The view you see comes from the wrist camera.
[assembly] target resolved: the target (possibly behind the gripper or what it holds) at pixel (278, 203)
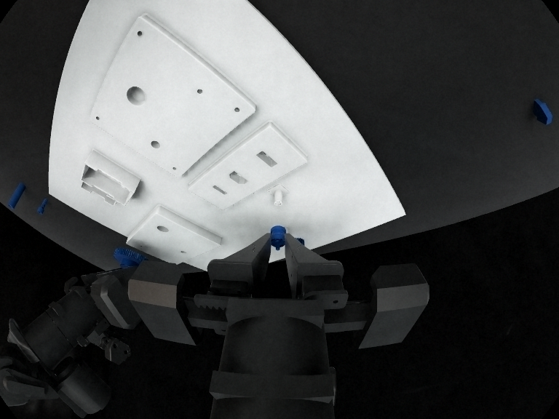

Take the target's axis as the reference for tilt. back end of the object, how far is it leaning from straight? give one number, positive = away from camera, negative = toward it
-13°

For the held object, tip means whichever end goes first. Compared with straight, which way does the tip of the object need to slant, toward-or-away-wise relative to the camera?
Toward the camera
